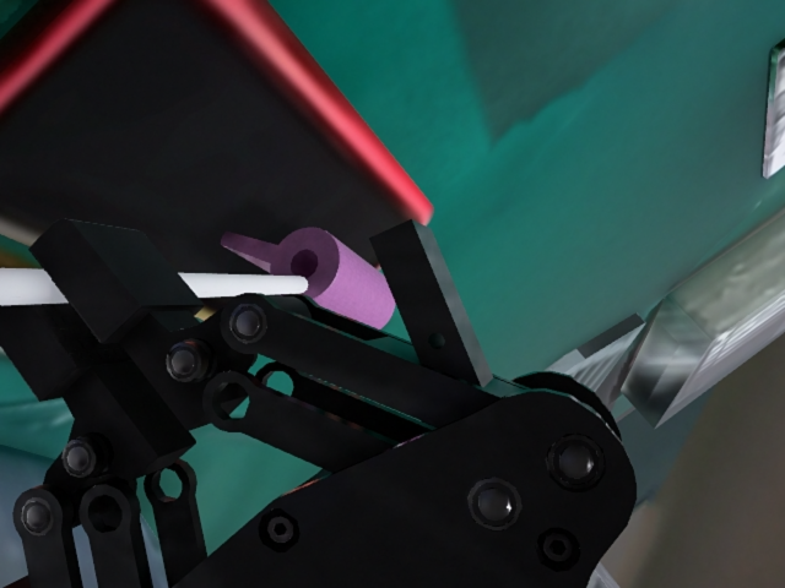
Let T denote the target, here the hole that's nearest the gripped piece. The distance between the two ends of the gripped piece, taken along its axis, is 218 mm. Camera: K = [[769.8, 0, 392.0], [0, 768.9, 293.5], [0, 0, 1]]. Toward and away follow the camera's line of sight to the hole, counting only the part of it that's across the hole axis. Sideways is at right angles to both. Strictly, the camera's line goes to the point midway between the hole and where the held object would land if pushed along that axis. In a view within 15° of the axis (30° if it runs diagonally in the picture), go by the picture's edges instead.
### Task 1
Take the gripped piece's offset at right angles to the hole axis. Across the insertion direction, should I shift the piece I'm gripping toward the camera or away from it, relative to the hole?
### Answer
I should shift it away from the camera.
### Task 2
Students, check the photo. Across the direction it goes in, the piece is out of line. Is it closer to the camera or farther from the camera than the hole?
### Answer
Closer
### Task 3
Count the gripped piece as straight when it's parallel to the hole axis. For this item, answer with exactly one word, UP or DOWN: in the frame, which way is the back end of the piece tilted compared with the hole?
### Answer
DOWN
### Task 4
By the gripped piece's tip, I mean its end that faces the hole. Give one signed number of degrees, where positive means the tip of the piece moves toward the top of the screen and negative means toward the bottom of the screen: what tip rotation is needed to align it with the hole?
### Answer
-9.1
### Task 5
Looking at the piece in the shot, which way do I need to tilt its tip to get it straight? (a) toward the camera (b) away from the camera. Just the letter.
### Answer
a
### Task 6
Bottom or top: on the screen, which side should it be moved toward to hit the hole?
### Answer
top
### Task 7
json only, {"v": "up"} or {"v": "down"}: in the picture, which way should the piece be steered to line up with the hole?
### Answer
{"v": "up"}
